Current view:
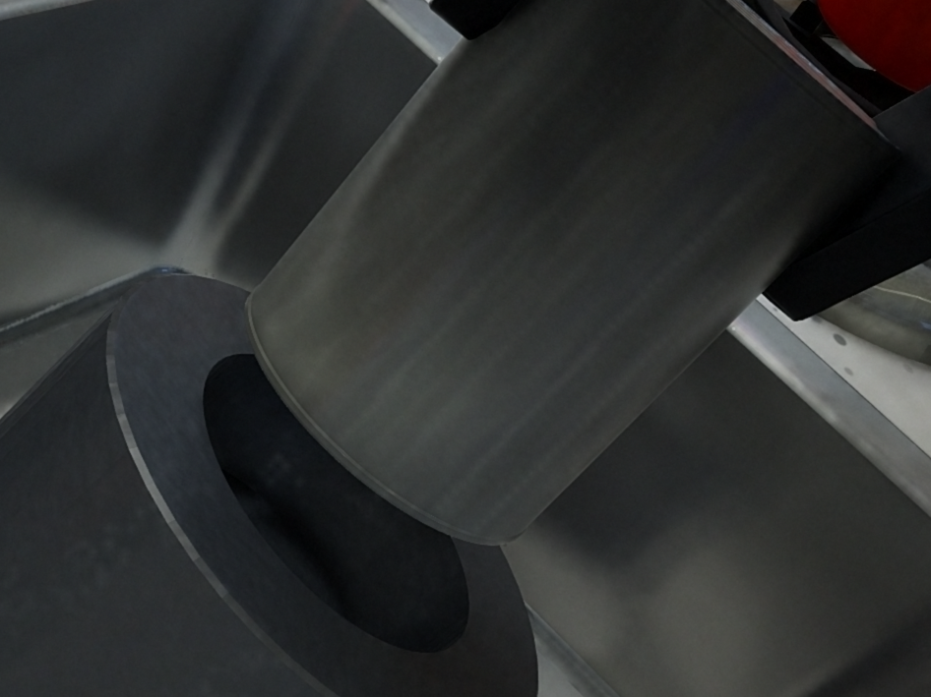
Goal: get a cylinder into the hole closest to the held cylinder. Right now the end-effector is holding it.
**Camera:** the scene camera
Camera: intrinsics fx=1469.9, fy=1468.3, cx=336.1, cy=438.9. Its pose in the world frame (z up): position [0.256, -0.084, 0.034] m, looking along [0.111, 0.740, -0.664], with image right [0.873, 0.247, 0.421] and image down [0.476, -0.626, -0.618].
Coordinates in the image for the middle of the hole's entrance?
[342, 496]
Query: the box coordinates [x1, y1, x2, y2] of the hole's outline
[203, 353, 468, 651]
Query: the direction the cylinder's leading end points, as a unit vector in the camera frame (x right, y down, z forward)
[-0.61, 0.69, 0.39]
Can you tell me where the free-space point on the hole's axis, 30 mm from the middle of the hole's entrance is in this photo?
[518, 348]
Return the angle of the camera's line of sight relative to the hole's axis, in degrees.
65°
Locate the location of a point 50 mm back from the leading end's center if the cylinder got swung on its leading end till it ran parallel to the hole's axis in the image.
[717, 127]
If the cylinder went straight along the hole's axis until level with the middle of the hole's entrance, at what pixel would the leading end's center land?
[313, 475]
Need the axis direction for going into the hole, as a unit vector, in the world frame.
[-0.27, -0.25, -0.93]
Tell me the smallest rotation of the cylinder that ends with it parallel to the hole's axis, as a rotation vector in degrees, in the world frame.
[2, 6, -2]
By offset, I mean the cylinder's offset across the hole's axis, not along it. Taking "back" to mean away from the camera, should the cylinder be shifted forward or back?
back
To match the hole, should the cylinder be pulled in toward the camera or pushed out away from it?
Pushed out
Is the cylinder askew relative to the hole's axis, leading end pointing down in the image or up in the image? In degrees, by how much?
down, 7°
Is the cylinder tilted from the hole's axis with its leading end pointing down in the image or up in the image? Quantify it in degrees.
down, 7°
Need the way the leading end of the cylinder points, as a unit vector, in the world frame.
[-0.16, -0.29, -0.94]
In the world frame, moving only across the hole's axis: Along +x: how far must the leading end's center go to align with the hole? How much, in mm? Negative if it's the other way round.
5
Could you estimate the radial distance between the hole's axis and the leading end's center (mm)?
5 mm
